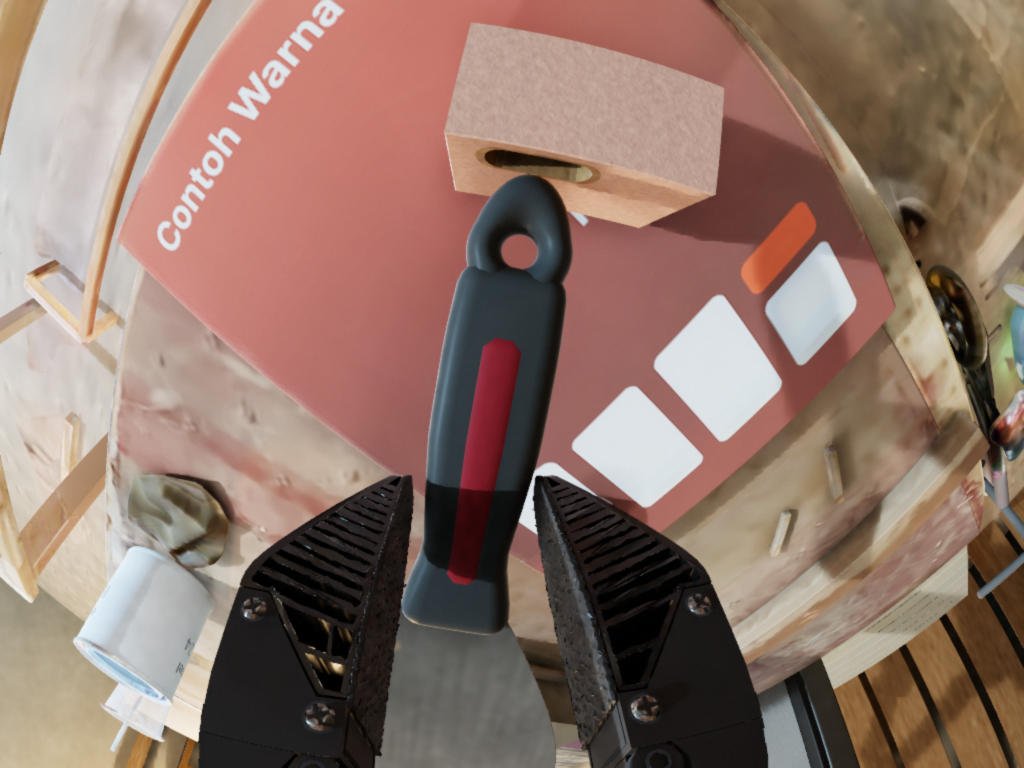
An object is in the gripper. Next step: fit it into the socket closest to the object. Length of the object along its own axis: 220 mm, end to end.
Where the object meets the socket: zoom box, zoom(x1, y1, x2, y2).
zoom(310, 0, 750, 440)
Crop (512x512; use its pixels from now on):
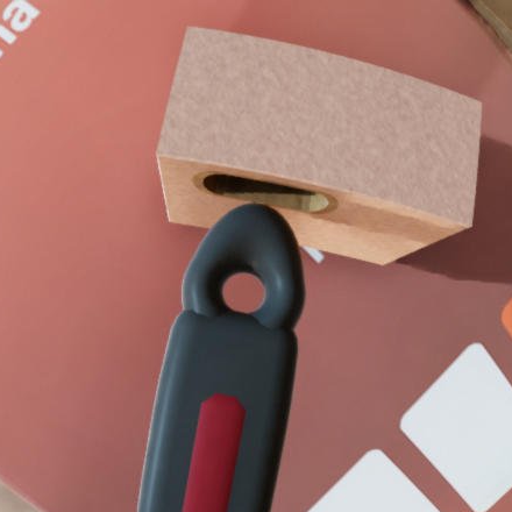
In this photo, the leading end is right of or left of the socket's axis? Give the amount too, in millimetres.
Left, 0.6 mm
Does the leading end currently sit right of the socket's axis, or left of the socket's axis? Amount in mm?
Left, 0.6 mm
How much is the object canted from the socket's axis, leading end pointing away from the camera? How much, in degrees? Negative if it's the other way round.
2
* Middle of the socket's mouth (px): [265, 193]
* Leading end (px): [260, 204]
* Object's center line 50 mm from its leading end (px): [220, 425]
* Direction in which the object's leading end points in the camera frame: [0.18, -0.98, -0.11]
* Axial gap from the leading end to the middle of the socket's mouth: 2.3 mm
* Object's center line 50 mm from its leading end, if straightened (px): [221, 424]
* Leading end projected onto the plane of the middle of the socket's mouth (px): [262, 195]
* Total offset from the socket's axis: 1.9 mm
